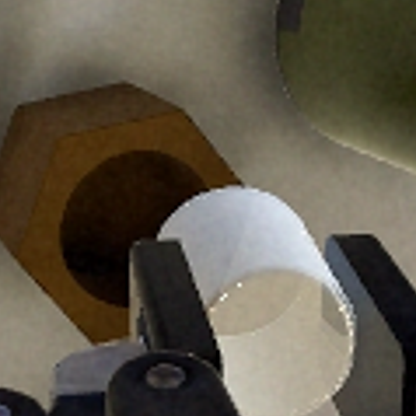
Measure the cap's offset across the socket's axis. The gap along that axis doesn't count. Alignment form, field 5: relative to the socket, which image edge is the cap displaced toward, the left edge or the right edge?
Right edge
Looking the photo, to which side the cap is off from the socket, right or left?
Right
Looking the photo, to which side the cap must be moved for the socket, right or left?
Left
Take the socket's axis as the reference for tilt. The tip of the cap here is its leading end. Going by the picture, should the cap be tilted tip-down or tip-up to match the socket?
tip-down
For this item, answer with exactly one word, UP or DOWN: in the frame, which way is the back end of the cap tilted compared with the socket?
DOWN
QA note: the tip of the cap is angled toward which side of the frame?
Right
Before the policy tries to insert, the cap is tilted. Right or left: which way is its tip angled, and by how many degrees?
Right, 13 degrees
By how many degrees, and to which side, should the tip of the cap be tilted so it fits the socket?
13° to the left
